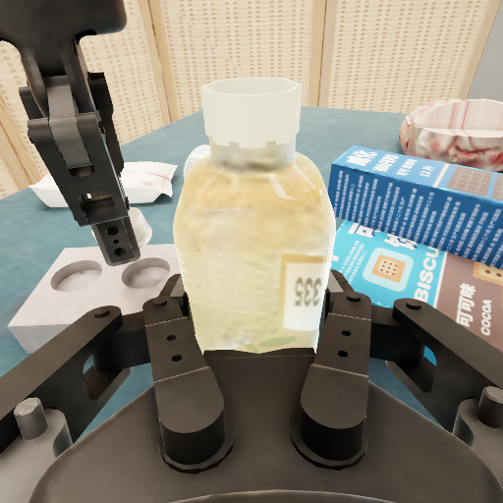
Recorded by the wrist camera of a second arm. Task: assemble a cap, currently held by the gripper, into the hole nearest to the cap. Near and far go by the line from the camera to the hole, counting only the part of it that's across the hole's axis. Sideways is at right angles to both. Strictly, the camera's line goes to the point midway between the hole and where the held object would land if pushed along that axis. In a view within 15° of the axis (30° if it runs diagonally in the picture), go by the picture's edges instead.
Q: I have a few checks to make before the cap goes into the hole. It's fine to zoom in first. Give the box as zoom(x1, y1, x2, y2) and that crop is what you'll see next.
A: zoom(70, 190, 200, 320)
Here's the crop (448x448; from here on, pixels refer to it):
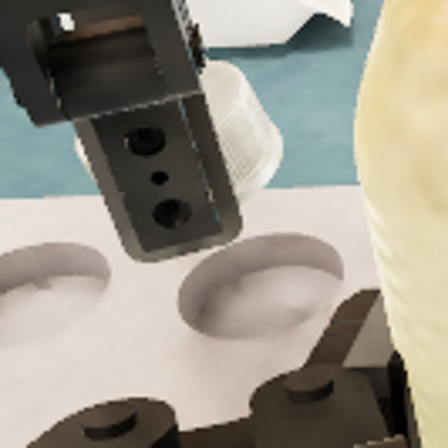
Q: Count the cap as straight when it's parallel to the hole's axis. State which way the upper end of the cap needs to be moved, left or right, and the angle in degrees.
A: Right, 11 degrees
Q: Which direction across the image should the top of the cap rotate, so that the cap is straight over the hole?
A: Right
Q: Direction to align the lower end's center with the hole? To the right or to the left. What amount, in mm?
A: Right, 5.7 mm
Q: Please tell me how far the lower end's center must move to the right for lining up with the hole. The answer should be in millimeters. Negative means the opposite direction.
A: +5.7
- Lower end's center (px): [199, 175]
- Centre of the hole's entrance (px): [261, 283]
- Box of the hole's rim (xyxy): [176, 233, 343, 339]
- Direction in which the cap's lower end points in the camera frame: [0.21, 0.73, 0.65]
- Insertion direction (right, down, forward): [0.03, 0.80, 0.60]
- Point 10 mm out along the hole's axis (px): [251, 249]
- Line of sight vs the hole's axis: 52 degrees
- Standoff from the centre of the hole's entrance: 31.9 mm
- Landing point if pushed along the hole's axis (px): [236, 289]
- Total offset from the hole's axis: 5.7 mm
